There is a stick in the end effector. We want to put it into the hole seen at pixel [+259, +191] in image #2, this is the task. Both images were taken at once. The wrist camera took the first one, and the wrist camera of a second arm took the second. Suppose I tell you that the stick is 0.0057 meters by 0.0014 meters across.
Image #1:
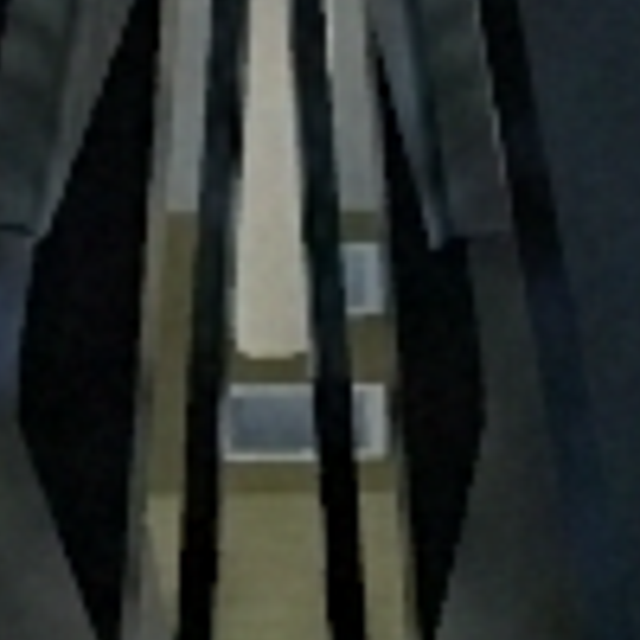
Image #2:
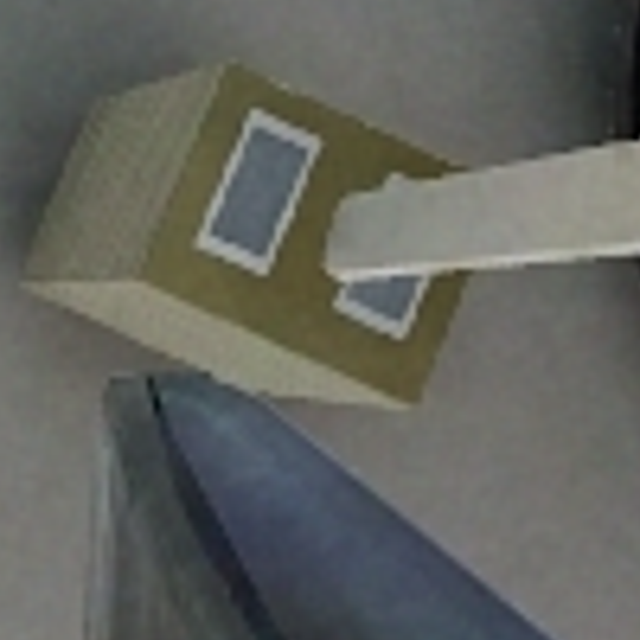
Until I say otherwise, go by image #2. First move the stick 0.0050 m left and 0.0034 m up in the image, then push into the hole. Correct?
No. Roll the stick 8° clockwise, as seen from its back end. Then make that move, and slide it straight in.
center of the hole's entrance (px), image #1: (296, 280)
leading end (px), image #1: (281, 346)
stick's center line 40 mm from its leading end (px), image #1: (275, 70)
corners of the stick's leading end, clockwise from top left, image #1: (242, 342), (318, 332), (321, 350), (245, 360)
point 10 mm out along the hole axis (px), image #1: (294, 222)
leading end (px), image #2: (338, 239)
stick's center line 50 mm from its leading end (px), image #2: (535, 210)
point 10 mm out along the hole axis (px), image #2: (291, 187)
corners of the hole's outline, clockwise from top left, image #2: (253, 124), (310, 149), (264, 260), (207, 234)
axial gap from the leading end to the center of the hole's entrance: 0.0023 m
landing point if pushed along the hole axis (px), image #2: (330, 239)
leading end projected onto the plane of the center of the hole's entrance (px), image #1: (282, 358)
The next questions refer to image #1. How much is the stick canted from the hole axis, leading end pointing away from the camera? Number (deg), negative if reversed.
-1
